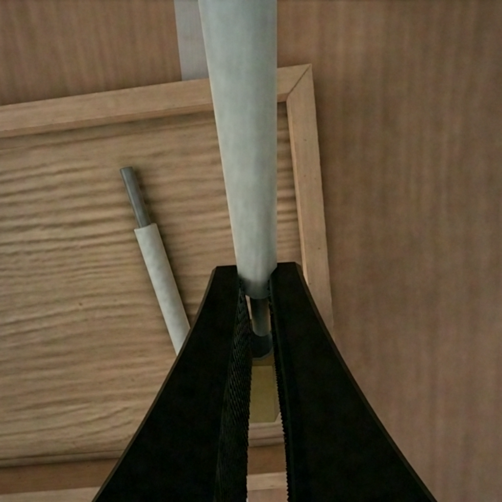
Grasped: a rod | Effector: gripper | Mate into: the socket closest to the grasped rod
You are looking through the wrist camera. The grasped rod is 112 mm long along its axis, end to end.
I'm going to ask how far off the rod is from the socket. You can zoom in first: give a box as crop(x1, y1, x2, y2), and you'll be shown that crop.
crop(170, 270, 320, 420)
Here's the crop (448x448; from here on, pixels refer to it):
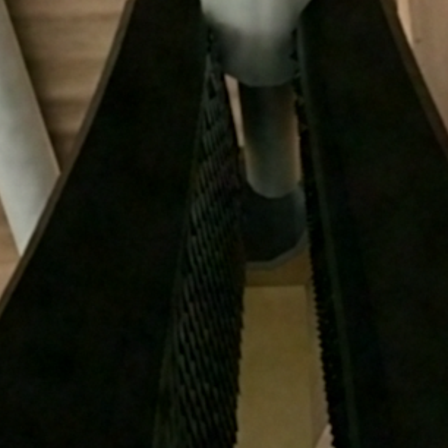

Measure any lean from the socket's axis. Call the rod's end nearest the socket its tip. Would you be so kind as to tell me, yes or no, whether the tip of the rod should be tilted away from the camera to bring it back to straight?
No

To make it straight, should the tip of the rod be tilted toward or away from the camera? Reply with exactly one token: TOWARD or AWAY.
TOWARD

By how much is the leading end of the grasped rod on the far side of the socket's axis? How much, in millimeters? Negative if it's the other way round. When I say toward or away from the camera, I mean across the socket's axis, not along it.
0

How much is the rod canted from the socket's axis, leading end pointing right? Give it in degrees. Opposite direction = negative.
0

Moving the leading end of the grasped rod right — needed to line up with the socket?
No
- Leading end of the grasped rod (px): [273, 174]
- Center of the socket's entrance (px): [254, 212]
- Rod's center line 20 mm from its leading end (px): [265, 55]
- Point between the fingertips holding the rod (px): [267, 40]
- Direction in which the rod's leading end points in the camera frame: [0.06, 0.61, 0.79]
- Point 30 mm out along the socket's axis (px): [233, 1]
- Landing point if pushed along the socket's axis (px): [276, 209]
